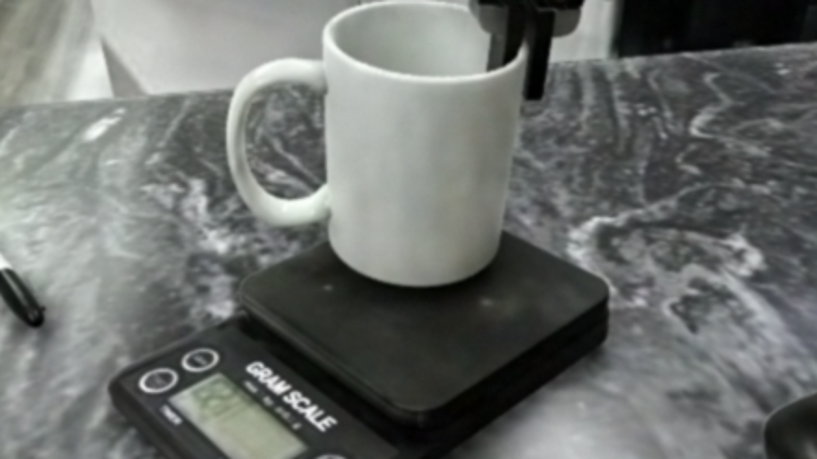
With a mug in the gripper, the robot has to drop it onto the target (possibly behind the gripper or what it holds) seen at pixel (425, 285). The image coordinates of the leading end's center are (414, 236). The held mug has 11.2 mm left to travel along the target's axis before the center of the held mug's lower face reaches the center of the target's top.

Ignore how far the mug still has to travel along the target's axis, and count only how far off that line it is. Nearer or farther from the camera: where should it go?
nearer
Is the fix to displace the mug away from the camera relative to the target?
No
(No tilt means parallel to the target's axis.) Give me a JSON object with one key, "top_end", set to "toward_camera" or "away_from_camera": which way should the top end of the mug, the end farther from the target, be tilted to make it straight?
{"top_end": "away_from_camera"}
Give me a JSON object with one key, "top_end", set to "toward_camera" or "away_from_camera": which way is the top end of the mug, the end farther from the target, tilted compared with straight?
{"top_end": "toward_camera"}
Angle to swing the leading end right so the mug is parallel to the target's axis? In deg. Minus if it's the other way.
4
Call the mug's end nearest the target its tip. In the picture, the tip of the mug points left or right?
left
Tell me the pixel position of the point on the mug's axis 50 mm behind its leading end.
(420, 140)
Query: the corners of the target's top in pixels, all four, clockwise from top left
(224, 283), (429, 192), (624, 286), (417, 422)
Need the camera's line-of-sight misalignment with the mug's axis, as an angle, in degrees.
55°
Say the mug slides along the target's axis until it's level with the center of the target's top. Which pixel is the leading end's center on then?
(414, 256)
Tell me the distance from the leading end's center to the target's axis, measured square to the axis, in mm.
25.0 mm
